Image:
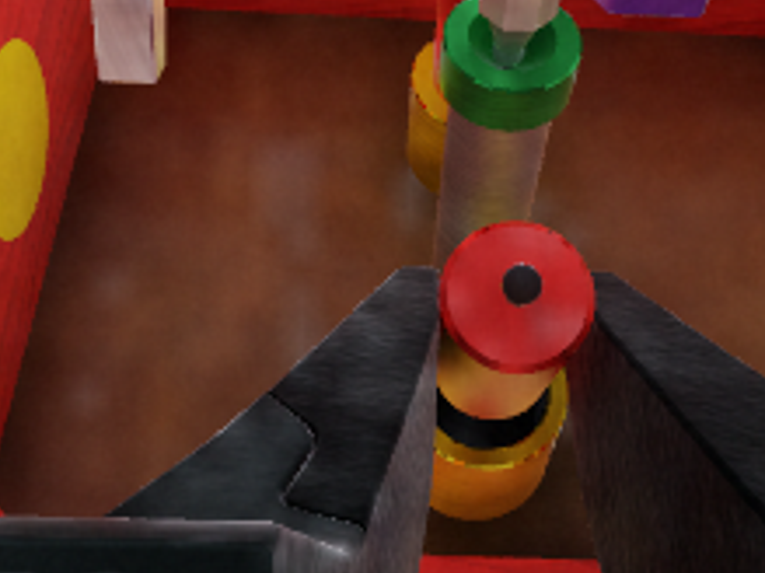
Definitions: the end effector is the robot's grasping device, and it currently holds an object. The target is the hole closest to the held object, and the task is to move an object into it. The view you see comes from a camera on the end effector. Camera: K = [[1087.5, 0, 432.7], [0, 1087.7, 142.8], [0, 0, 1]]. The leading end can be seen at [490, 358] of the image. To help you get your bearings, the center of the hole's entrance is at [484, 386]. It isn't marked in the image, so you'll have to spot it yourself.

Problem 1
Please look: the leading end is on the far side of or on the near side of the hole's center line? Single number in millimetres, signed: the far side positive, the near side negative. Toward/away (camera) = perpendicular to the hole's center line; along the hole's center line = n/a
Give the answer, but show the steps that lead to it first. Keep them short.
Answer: Leading end at [490, 358], hole at [484, 386]
Gap along the axis ≈ 4.3 mm
Pushed straight in, it lands at [487, 374]
Its miss has a component of 11.9 px to the far side
Scale that way ≈ 7.74 px/mm
Offset = 11.9 / 7.74 = 1.5 mm
So: +1.5
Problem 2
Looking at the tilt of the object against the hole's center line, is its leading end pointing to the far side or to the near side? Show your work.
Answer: Leading end at [490, 358]
30 mm back along its center line: [515, 299]
If it were straight, that would be at [521, 218]
The difference has a component of 73.3 px to the near side
At about 9.22 px/mm, that's 73.3 / 9.22 = 8.0 mm
Its top leans asin(8.0 / 30) = 15° that way, so its leading end points to the far side
So: Far side
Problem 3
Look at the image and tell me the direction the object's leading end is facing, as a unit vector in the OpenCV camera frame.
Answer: [-0.03, 0.37, 0.93]
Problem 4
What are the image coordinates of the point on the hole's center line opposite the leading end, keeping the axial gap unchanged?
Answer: [488, 370]
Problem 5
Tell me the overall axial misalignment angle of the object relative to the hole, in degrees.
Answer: 16°
